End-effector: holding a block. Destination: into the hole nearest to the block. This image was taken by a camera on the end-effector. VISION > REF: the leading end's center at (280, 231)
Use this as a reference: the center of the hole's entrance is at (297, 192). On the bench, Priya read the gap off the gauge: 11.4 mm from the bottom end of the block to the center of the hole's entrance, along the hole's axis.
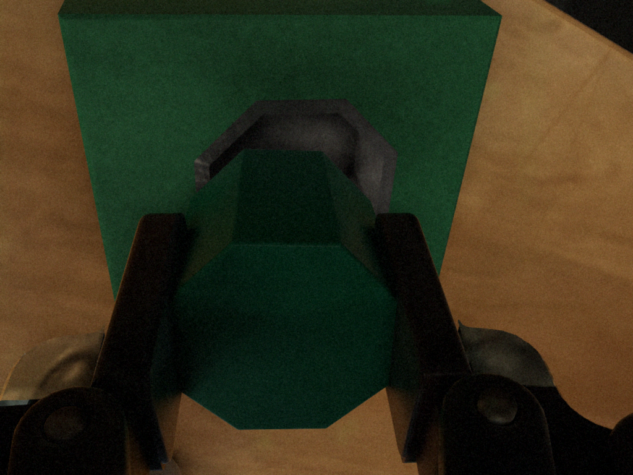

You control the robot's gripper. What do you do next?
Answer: Tilt the block's rear end 5 degrees to the right and 9 degrees away from the viewer, pivoting on its leading end. Move the block 5.7 mm to the right and 0.8 mm toward the viewer. Then guide it straight in.
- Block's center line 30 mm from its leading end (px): (283, 316)
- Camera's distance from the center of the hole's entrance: 13.5 cm
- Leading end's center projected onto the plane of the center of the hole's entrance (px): (274, 202)
